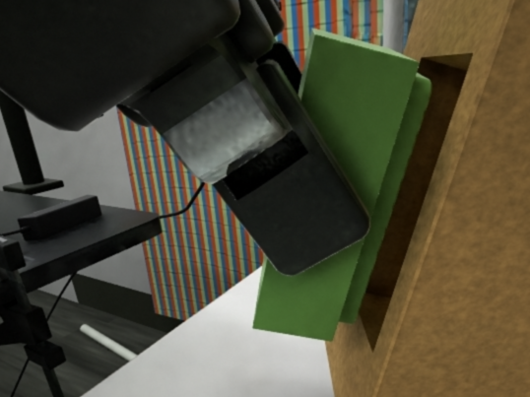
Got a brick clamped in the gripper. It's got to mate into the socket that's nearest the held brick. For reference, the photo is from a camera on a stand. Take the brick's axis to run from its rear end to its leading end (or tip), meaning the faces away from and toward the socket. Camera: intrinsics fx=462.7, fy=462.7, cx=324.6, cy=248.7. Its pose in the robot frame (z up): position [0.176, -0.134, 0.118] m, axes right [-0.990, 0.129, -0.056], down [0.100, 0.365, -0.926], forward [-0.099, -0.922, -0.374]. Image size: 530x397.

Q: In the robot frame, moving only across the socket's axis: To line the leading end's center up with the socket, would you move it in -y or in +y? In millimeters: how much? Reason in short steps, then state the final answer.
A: Move down in the image ≈ -1.0 mm, along [0.30, 0.20, -0.93]
Move away from the camera ≈ -2.2 mm, along [0.03, -0.98, -0.20]
y: -1.0 × 0.2 + -2.2 × -0.98 = 2.0 mm
So: +y, 2.0 mm
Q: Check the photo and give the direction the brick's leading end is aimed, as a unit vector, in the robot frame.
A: [-0.96, 0.06, -0.29]
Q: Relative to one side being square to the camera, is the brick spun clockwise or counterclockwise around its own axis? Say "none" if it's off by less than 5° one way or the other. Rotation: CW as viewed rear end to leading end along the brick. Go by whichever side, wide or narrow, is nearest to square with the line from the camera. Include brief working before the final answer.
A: Across its leading end, its midline runs from [348, 299] to [419, 73]
Square to the camera, that would run from [353, 315] to [408, 75]
So it's rolled about 19° clockwise
So: clockwise
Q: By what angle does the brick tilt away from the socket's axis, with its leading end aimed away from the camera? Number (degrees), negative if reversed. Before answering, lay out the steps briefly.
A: Leading end at [380, 199]
10 mm back along its center line: [339, 190]
If it were straight, that would be at [340, 190]
The difference has a component of 0.2 px away from the camera
At about 0.76 px/mm, that's 0.2 / 0.76 = 0.3 mm
Its rear end leans asin(0.3 / 10) = 2° that way, so its leading end points toward the camera
So: -2
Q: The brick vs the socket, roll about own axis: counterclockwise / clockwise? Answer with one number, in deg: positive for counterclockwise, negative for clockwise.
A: -7
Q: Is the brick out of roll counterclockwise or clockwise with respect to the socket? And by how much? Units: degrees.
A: clockwise, 7°
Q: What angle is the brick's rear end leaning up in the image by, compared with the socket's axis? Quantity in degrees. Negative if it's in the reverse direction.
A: -1
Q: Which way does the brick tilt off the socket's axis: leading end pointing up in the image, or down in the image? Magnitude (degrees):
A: up, 1°
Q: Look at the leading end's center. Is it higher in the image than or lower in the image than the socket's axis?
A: lower
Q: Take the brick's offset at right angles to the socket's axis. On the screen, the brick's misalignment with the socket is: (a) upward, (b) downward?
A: (b) downward
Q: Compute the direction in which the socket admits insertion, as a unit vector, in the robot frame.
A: [-0.95, 0.03, -0.30]
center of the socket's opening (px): [397, 199]
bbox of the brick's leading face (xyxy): [344, 66, 435, 330]
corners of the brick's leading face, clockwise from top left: [407, 66], [435, 82], [353, 330], [344, 274]
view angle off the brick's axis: 76°
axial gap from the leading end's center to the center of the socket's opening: 3.6 mm
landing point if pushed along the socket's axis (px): [394, 202]
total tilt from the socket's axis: 2°
